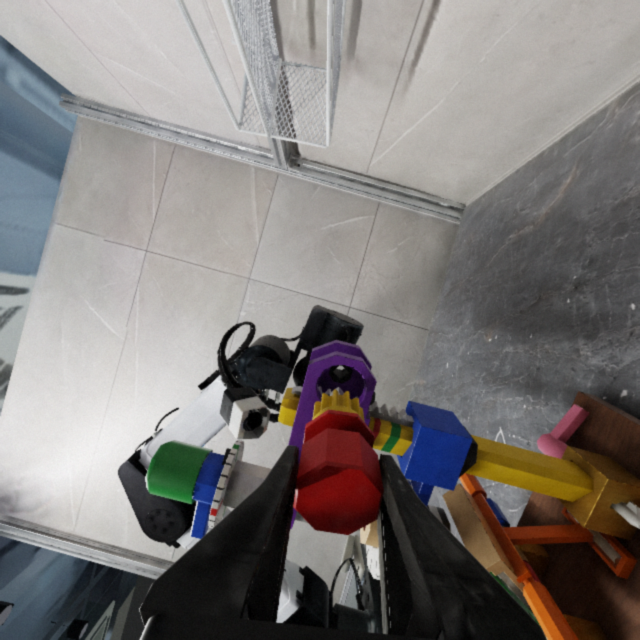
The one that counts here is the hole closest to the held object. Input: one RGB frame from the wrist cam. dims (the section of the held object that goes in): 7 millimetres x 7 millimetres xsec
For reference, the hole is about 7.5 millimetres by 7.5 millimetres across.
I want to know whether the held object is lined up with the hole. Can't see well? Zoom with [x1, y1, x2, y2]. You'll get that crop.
[290, 340, 390, 440]
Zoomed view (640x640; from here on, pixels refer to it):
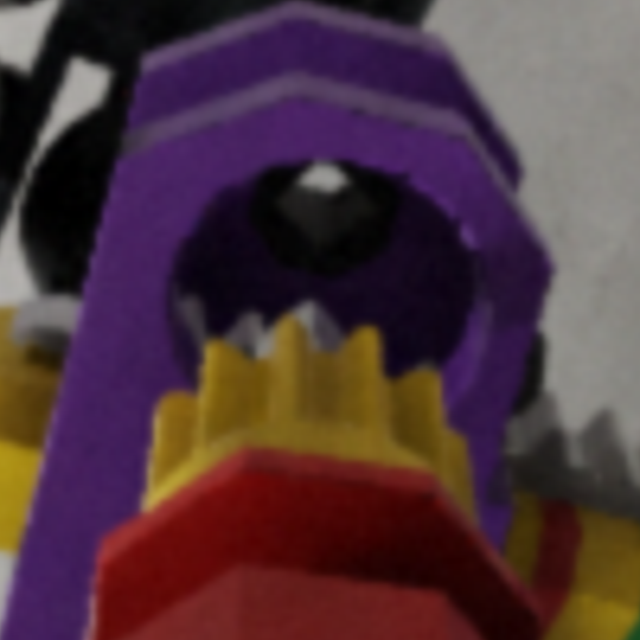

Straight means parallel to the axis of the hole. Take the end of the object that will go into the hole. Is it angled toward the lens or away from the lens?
Toward the lens

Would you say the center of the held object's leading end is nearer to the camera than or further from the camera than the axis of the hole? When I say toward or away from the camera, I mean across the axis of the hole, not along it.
Further

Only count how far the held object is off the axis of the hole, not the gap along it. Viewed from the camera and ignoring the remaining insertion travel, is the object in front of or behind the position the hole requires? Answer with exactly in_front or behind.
behind

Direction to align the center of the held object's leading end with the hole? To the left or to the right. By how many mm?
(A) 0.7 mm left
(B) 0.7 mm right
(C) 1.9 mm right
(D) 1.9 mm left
C

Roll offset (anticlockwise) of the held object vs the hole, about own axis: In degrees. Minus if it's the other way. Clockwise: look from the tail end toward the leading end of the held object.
-7
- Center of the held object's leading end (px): (308, 327)
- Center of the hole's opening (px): (324, 206)
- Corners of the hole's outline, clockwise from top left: (271, 205), (325, 156), (376, 207), (323, 256)
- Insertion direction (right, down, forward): [0.05, -0.18, 0.98]
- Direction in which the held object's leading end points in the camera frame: [0.05, -0.28, 0.96]
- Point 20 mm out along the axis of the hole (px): (326, 276)
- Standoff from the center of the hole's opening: 22.0 mm
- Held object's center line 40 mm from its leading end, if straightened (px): (309, 530)
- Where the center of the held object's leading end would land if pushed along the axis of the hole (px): (307, 245)
